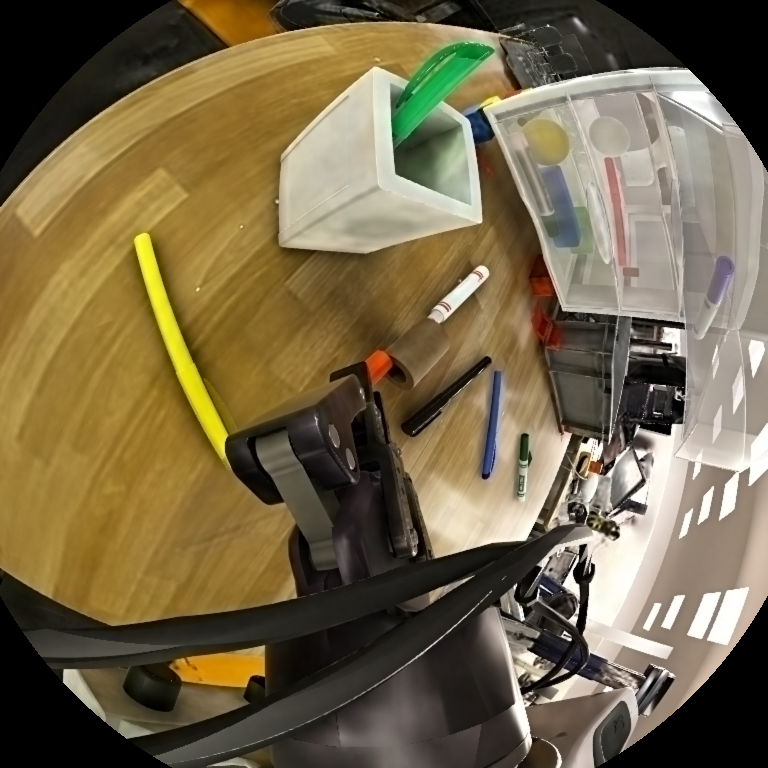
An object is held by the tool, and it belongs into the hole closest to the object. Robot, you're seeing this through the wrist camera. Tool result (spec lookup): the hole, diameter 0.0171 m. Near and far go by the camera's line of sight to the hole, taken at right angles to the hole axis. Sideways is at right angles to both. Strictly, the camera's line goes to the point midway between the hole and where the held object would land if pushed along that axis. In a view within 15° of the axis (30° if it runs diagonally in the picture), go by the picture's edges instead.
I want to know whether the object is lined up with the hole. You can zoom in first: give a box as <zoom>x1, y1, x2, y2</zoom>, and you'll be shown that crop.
<zoom>320, 300, 420, 400</zoom>
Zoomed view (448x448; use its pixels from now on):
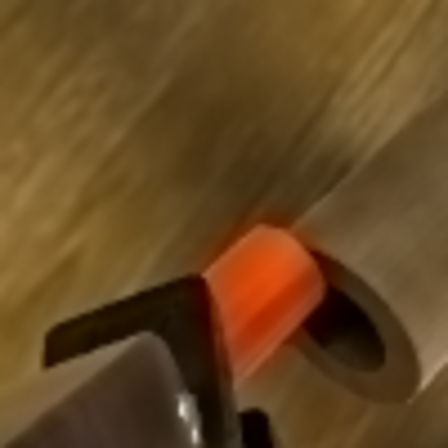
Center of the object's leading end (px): [287, 264]
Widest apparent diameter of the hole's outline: 119 px
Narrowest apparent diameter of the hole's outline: 56 px
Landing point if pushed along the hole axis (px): [288, 264]
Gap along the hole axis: 0.1 mm

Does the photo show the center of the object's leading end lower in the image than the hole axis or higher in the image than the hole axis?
Higher

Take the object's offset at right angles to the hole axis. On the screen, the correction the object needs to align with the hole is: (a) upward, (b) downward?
(b) downward
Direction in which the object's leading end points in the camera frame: [0.64, -0.64, 0.42]
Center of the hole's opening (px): [338, 326]
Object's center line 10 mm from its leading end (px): [241, 308]
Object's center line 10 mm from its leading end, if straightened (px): [241, 308]
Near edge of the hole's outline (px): [360, 307]
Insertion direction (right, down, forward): [0.64, -0.64, 0.42]
